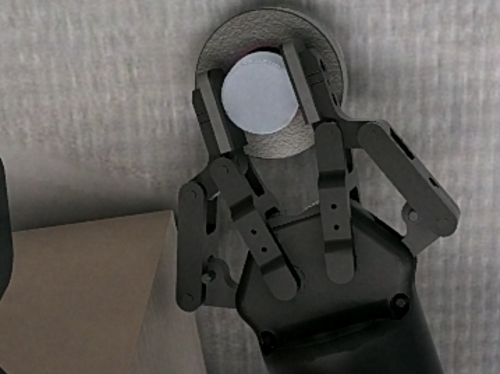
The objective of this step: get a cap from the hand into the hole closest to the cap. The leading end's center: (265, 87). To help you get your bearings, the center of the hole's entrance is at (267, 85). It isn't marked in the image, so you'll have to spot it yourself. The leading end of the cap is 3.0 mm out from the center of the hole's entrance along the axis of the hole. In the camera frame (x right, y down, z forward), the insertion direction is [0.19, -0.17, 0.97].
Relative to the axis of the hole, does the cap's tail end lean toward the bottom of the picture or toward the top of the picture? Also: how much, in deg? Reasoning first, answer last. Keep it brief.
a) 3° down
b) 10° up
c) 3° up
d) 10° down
Leading end at (265, 87)
10 mm back along its center line: (261, 93)
If it were straight, that would be at (260, 90)
The difference has a component of 3.7 px toward the bottom of the picture
At about 2.21 px/mm, that's 3.7 / 2.21 = 1.7 mm
Its tail end leans asin(1.7 / 10) = 10° that way, so its leading end points toward the top of the picture
=> d
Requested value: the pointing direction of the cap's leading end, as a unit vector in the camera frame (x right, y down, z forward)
[0.13, -0.33, 0.93]
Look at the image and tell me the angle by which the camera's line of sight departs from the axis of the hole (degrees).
15°
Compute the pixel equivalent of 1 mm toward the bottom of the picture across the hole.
2.2
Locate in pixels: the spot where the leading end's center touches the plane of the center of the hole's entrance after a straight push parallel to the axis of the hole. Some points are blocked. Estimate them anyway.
(267, 86)
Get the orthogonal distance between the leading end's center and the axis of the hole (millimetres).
0.8 mm
